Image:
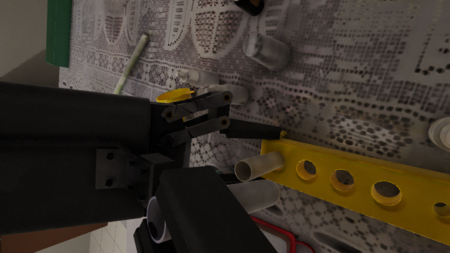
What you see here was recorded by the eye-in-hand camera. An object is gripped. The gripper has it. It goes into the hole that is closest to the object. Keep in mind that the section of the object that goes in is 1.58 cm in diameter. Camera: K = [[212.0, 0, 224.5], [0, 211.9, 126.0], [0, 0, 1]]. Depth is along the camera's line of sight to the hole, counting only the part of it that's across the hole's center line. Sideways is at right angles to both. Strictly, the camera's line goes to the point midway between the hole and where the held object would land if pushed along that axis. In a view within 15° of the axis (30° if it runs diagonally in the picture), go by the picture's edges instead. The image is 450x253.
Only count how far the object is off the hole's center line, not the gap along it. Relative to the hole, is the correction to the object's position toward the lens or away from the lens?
Toward the lens

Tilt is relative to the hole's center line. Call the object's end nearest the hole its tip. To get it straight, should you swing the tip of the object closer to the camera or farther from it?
farther

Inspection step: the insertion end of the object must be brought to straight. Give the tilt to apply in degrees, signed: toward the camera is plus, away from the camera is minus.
-4°

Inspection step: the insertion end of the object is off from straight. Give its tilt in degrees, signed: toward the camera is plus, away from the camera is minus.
4°

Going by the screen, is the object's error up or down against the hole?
The error is down on the screen.

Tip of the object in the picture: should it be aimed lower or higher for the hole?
higher

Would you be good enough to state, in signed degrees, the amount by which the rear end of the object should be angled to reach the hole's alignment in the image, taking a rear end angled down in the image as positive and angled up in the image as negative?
+9°
